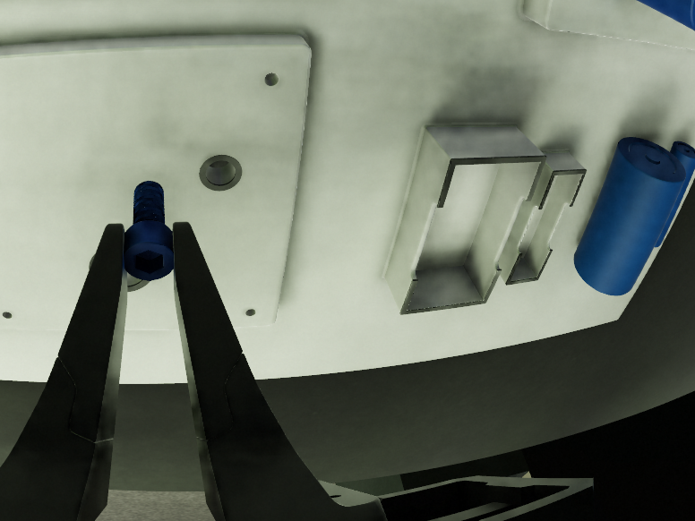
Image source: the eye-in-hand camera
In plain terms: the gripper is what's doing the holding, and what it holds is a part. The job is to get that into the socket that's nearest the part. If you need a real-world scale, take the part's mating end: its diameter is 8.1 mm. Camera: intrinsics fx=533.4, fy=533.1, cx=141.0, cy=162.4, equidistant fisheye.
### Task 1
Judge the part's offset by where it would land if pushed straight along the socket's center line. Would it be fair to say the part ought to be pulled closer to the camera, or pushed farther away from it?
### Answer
pushed
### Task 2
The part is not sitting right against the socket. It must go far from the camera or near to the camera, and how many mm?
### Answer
Far from the camera, by 2.8 mm.
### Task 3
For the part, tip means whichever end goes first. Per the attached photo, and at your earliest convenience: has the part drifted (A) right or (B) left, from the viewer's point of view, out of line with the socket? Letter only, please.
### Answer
B
